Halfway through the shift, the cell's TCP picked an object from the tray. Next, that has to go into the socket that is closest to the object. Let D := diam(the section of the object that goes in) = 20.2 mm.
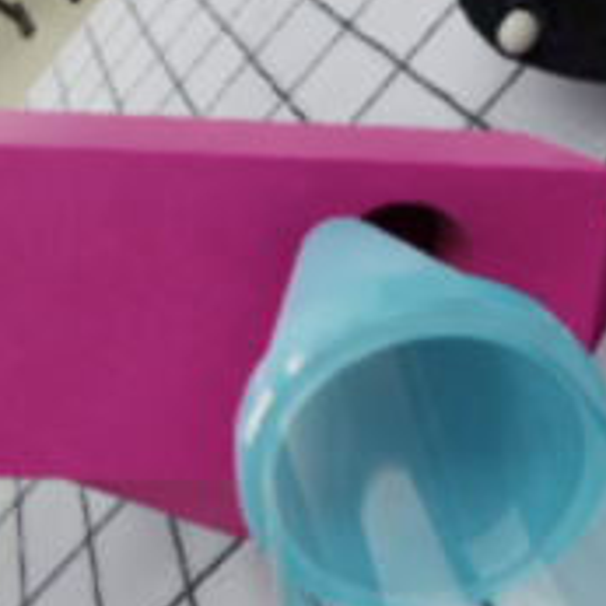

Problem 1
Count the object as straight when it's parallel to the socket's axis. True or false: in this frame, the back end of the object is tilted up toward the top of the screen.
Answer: False
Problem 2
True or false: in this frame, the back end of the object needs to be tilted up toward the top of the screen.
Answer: True
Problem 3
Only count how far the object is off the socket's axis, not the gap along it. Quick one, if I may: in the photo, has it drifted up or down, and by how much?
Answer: Up, 3.7 mm
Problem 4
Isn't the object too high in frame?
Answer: Yes
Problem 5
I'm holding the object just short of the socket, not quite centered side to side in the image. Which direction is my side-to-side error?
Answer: Leftward.
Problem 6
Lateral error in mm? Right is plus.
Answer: -9.3 mm
